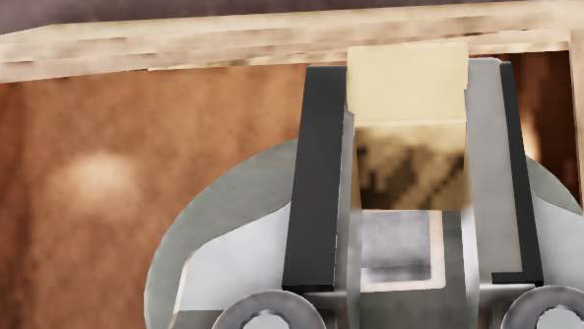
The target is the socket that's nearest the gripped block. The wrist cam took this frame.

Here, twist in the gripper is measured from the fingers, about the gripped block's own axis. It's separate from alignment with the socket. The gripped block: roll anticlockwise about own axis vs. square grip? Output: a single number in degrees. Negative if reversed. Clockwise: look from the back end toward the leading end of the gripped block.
-1
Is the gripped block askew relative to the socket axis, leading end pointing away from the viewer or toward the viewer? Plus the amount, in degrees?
16° away
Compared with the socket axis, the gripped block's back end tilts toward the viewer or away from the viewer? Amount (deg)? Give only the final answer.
16° toward
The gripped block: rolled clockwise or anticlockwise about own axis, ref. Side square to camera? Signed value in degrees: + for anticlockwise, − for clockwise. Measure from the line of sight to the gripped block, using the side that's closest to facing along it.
2
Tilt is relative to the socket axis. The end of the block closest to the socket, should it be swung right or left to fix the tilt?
It should be swung right.
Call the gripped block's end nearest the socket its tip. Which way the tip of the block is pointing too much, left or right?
It points too much to the left.
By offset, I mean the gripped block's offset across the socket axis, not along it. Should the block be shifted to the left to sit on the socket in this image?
Yes
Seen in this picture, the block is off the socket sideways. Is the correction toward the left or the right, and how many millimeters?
Toward the left, 7.7 mm
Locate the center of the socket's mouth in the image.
(369, 246)
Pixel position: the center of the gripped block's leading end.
(411, 170)
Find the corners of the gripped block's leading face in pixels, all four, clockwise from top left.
(354, 131), (468, 132), (473, 212), (349, 211)
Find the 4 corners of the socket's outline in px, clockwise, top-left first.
(313, 216), (429, 209), (431, 280), (303, 286)
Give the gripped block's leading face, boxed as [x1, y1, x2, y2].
[349, 131, 473, 212]
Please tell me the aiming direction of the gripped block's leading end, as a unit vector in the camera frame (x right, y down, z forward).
[-0.01, 0.71, 0.71]
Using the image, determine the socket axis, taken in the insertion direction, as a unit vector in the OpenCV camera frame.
[0.08, 0.87, 0.49]
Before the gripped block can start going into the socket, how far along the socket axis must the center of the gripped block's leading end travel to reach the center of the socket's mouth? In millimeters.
14.2 mm
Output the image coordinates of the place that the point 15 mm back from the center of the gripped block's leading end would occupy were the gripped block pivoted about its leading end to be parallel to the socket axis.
(403, 85)
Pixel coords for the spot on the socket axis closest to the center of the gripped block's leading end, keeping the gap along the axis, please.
(360, 175)
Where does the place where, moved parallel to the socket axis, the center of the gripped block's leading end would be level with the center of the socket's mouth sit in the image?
(418, 241)
